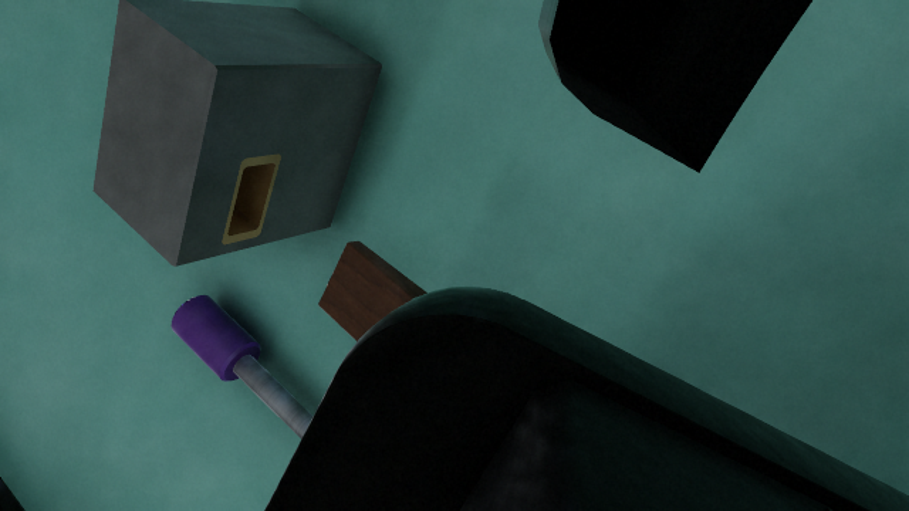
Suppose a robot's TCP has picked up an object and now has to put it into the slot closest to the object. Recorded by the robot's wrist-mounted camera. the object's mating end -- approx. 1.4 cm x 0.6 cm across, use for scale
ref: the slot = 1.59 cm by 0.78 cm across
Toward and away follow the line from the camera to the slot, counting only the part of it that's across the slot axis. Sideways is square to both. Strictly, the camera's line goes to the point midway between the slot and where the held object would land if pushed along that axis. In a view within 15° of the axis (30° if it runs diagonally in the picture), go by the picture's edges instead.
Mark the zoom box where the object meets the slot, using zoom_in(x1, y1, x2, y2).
zoom_in(120, 110, 400, 390)
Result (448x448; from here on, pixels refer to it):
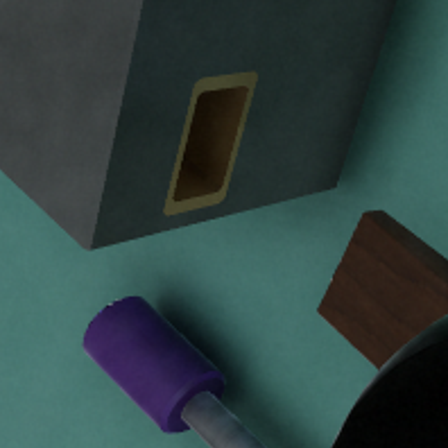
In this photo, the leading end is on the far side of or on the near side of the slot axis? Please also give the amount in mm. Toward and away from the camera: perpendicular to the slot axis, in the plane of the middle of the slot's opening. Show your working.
Leading end at (347, 260), slot at (210, 144)
Gap along the axis ≈ 27.3 mm
Pushed straight in, it lands at (195, 134)
Its miss has a component of 18.1 px to the near side
Scale that way ≈ 5.24 px/mm
Offset = 18.1 / 5.24 = 3.5 mm
So: near side, 3.5 mm
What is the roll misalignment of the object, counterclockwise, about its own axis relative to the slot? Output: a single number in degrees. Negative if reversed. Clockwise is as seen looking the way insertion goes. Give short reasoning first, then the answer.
Across its leading end, its midline runs from (323, 310) to (371, 208)
Matched to the slot, that would run from (329, 308) to (365, 209)
So it's rolled about 9° clockwise
So: -9
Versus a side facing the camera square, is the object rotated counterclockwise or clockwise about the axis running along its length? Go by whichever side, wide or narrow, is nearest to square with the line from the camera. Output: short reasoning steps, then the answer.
Across its leading end, its midline runs from (323, 310) to (371, 208)
Square to the camera, that would run from (305, 307) to (388, 212)
So it's rolled about 30° counterclockwise
So: counterclockwise
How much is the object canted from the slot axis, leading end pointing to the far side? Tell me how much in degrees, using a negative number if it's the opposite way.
-1
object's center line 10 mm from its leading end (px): (409, 312)
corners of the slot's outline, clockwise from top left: (198, 92), (249, 84), (221, 191), (171, 202)
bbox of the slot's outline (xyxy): [171, 84, 249, 202]
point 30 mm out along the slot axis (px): (376, 280)
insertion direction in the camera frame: [-0.74, -0.55, 0.40]
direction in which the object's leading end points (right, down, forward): [-0.74, -0.56, 0.38]
